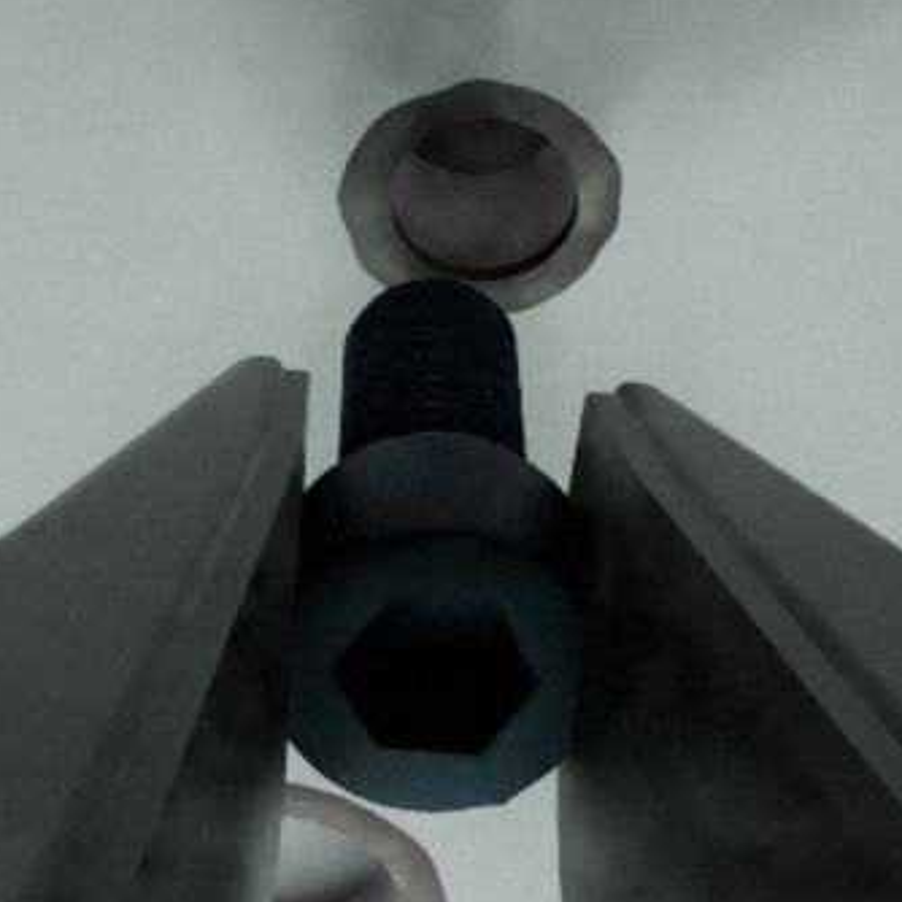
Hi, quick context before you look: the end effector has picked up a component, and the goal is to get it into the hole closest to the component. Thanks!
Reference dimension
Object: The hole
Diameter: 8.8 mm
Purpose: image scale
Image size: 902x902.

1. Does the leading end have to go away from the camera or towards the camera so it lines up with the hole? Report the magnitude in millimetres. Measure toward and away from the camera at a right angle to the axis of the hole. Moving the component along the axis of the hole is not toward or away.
towards, 4.3 mm
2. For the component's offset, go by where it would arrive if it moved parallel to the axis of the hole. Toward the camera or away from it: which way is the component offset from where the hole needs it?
Away
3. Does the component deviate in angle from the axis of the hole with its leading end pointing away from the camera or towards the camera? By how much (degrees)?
away, 9 degrees
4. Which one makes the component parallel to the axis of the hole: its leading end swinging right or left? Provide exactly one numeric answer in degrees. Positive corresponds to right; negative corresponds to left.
0
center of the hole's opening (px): (484, 201)
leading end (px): (430, 353)
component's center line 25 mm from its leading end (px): (434, 632)
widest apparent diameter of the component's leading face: 175 px
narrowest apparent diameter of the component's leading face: 157 px
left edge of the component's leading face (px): (342, 358)
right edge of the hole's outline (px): (579, 195)
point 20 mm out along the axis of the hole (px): (503, 451)
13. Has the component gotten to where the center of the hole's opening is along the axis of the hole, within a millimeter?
no
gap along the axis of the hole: 6.1 mm
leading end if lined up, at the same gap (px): (490, 271)
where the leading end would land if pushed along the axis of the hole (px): (427, 282)
